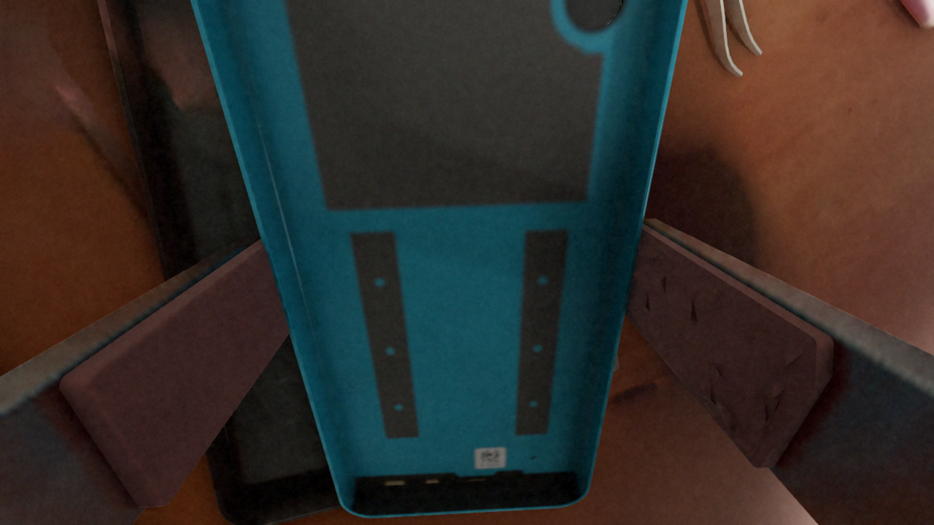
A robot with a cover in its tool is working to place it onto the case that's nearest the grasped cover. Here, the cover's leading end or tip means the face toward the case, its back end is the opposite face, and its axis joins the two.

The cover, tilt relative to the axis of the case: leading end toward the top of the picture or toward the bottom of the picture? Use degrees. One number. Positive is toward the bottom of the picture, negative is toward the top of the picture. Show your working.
Leading end at [456, 268]
10 mm back along its center line: [456, 289]
If it were straight, that would be at [467, 278]
The difference has a component of 10.9 px toward the bottom of the picture
At about 4.57 px/mm, that's 10.9 / 4.57 = 2.4 mm
Its back end leans asin(2.4 / 10) = 14° that way, so its leading end points toward the top of the picture
So: -14
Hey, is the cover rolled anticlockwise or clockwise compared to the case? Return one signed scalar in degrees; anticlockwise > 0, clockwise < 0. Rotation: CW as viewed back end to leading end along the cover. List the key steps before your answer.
Across its leading end, its midline runs from [295, 274] to [613, 262]
Matched to the case, that would run from [295, 273] to [613, 264]
So it's rolled about 1° anticlockwise
So: 1
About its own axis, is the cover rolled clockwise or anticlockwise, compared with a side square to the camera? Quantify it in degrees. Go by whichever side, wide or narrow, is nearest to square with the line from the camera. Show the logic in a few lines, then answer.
Across its leading end, its midline runs from [295, 274] to [613, 262]
Square to the camera, that would run from [294, 272] to [613, 265]
So it's rolled about 1° anticlockwise
So: 1° anticlockwise
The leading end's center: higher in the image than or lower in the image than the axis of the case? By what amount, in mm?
1.8 mm higher
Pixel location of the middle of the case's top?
[328, 260]
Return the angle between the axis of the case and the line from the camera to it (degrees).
12
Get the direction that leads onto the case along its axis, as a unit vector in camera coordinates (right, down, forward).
[-0.27, -0.19, 0.95]
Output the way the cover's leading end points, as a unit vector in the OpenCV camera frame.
[-0.04, -0.42, 0.90]
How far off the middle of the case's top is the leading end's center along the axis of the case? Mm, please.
Can't tell exactly when looking along the axis: probably 21 to 33 mm. A side view would help.
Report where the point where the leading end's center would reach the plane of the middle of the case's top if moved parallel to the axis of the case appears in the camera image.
[435, 250]
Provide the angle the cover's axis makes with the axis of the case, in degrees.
19
